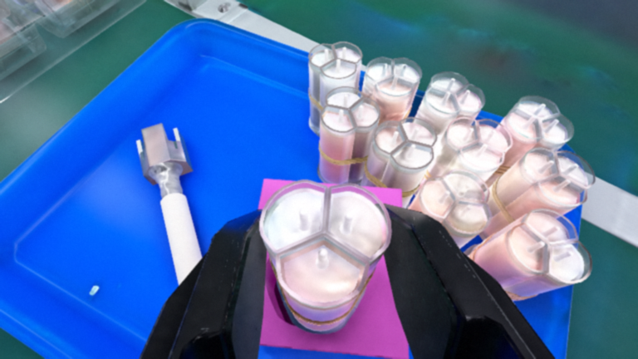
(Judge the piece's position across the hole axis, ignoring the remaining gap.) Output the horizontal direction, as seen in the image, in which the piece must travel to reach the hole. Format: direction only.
left
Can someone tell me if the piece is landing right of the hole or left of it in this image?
It's landing right of it.
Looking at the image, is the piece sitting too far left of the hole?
No
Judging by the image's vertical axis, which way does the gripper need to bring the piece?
Up
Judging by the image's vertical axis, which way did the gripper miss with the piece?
Down
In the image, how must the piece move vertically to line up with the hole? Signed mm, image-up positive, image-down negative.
+3.0 mm
